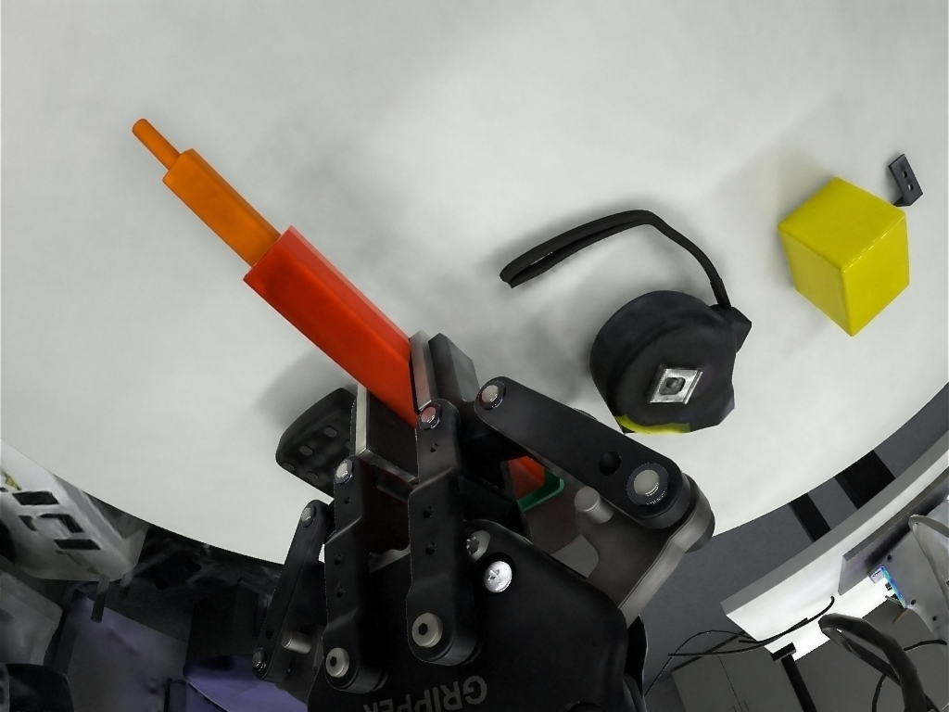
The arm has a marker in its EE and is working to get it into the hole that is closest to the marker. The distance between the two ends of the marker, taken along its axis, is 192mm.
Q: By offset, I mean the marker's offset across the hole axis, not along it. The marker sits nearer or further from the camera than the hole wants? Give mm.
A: Further, 2.2 mm.
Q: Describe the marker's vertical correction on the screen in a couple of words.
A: Move it up
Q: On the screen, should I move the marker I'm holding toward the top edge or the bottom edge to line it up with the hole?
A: top
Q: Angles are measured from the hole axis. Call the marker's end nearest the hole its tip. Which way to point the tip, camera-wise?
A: Away from the camera.
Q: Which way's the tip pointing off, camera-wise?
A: Toward the camera.
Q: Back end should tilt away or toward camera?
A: toward
